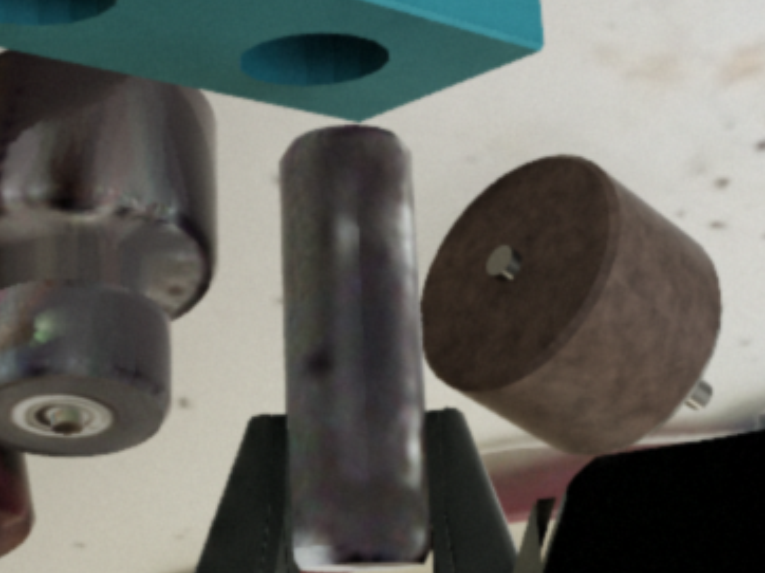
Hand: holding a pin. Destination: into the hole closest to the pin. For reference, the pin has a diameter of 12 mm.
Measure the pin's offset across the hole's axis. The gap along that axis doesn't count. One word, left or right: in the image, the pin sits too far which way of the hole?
right
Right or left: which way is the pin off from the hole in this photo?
It's off to the right.
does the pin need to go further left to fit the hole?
yes
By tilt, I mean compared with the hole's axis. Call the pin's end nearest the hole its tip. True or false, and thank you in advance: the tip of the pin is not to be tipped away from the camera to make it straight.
True
